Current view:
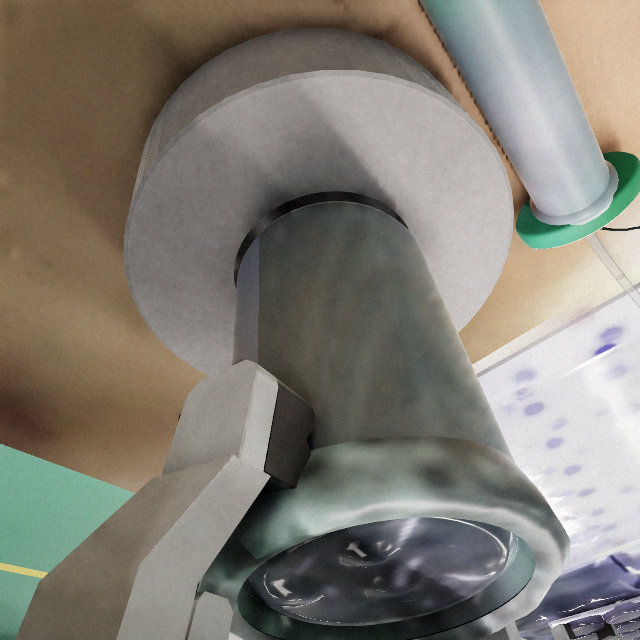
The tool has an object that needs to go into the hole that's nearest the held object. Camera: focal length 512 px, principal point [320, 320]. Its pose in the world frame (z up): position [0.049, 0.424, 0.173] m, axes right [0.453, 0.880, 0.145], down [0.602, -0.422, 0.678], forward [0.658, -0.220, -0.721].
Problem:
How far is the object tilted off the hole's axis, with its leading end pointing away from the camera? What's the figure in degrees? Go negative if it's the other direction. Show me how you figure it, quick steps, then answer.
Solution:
If it were straight, the object would be seen about 40° from end-on
It's seen about 37° from end-on
Its tail end leans 40 - 37 = 3° closer to the camera, so its leading end points farther from the camera
So: 3

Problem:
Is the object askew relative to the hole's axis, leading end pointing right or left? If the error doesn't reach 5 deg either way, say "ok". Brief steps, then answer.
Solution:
Leading end at [331, 281]
50 mm back along its center line: [352, 400]
If it were straight, that would be at [363, 405]
The difference has a component of 9.1 px left
At about 4.02 px/mm, that's 9.1 / 4.02 = 2.3 mm
Its tail end leans asin(2.3 / 50) = 3° that way, so its leading end points right
So: ok

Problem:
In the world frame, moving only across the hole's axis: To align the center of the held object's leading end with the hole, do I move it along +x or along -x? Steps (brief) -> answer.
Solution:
Move right ≈ -0.9 mm, along [0.27, 0.96, 0.00]
Move farther from the camera ≈ 1.3 mm, along [0.96, -0.27, 0.00]
x: -0.9 × 0.27 + 1.3 × 0.96 = 1.0 mm
So: +x

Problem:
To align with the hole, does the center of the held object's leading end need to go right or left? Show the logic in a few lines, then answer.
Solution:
Leading end at [331, 281], hole at [326, 273]
Gap along the axis ≈ 6.0 mm
Pushed straight in, it lands at [328, 270]
Its miss has a component of 2.6 px right
Scale that way ≈ 3.02 px/mm
Offset = 2.6 / 3.02 = 0.9 mm
So: left

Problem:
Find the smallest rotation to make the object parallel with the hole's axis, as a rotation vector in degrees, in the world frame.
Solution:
[-2, 4, 0]

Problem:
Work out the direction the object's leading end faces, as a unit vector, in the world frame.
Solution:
[0.07, 0.03, -1.00]

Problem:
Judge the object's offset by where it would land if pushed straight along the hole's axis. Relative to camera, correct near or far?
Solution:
Far

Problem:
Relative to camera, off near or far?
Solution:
Near

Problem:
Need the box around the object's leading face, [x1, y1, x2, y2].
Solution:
[240, 198, 420, 346]

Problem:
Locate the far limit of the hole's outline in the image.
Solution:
[342, 335]

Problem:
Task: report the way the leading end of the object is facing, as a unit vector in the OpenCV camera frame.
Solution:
[-0.09, -0.65, 0.76]

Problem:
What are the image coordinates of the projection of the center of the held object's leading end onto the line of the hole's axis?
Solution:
[329, 285]
